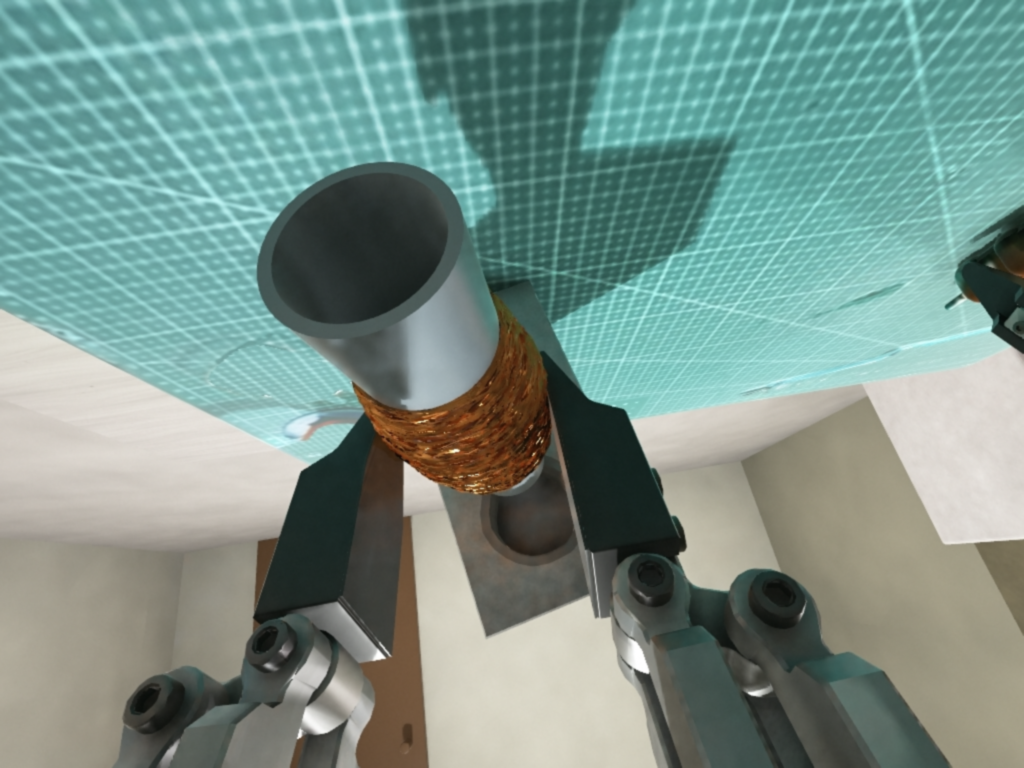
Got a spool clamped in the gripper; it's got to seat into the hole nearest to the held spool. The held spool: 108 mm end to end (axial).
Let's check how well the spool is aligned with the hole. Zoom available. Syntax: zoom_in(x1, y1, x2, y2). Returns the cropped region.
zoom_in(310, 270, 680, 640)
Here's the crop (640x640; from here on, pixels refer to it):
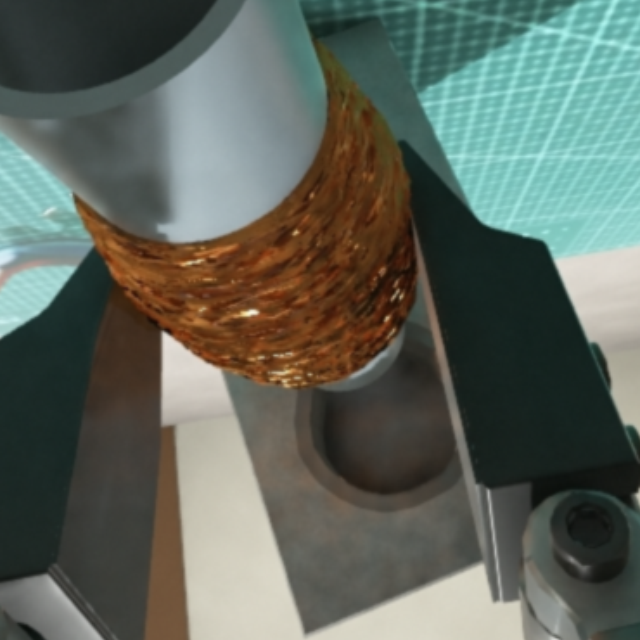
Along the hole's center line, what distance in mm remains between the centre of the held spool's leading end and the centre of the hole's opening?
Can't tell exactly from nearly end-on: roughly 0 to 14 mm. A side view would help.
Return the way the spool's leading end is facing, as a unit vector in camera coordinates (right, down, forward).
[0.14, 0.38, 0.91]
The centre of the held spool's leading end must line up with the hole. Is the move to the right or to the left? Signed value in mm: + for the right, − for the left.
8.3
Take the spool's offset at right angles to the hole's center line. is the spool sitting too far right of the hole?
no
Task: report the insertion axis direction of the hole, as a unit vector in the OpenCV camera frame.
[0.08, 0.38, 0.92]
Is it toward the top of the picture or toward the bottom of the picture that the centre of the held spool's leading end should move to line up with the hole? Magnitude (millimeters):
15.4 mm down
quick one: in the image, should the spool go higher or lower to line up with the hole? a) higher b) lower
b
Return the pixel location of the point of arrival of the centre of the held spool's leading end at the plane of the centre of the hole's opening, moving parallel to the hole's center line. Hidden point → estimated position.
[343, 332]
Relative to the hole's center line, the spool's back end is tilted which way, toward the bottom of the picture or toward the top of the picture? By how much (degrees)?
0 degrees
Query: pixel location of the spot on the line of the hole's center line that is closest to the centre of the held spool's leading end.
[384, 407]
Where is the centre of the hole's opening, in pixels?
[386, 411]
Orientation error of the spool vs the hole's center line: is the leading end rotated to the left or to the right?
Right
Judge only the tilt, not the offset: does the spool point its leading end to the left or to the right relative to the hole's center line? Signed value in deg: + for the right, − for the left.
4
